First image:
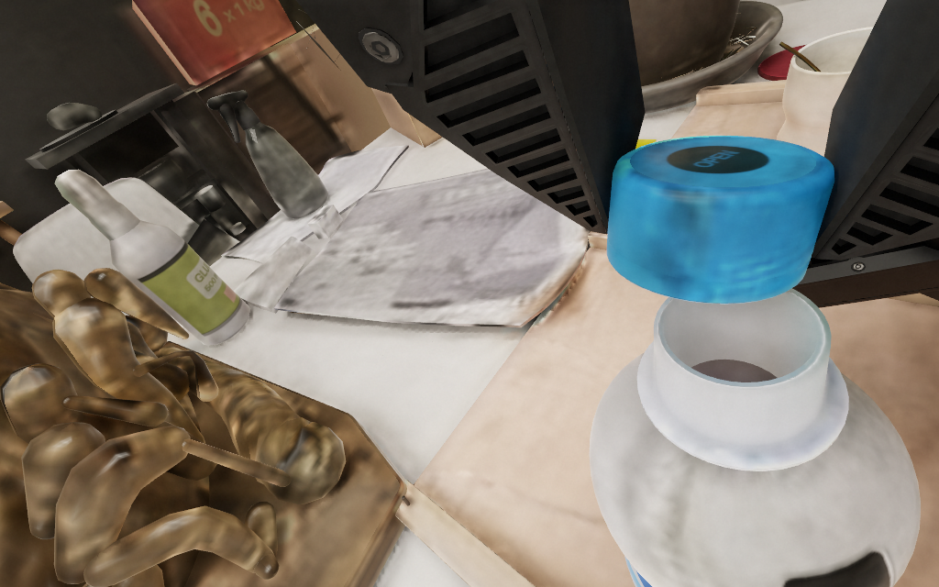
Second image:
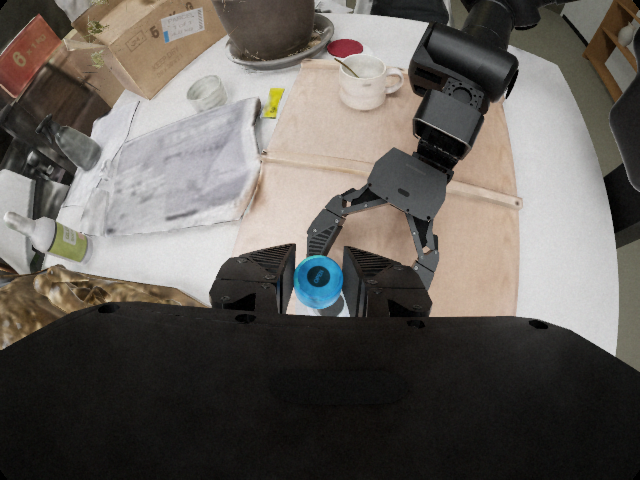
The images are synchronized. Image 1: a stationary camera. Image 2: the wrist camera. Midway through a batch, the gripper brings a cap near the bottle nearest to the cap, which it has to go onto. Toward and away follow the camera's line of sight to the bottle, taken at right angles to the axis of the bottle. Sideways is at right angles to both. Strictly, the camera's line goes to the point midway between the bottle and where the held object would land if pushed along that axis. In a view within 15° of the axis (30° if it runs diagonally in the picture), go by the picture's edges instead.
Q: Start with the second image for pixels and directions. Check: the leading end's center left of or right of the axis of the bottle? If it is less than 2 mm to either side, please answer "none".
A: left
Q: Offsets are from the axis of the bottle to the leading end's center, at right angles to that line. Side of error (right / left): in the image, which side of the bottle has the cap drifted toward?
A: Left
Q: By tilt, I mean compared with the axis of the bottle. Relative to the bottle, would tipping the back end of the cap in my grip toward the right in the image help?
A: No
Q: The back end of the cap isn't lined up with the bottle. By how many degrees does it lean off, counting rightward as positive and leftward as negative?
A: +8°
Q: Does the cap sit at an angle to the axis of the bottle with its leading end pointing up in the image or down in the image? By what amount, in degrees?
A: down, 14 degrees
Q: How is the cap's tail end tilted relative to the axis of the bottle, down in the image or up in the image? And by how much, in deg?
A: up, 14 degrees
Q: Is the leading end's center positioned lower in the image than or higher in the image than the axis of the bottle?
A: higher
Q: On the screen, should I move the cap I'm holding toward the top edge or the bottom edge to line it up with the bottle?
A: bottom
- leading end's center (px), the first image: (697, 255)
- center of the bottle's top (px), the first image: (734, 327)
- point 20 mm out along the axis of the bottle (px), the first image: (739, 232)
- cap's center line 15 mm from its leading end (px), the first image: (713, 171)
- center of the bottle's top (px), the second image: (328, 302)
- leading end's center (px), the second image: (317, 286)
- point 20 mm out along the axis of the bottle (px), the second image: (325, 300)
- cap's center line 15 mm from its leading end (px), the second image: (318, 277)
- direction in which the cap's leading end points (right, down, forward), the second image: [-0.04, 0.52, 0.85]
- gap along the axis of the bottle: 6.8 mm
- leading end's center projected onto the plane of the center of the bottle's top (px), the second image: (318, 287)
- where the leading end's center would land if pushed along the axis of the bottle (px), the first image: (698, 282)
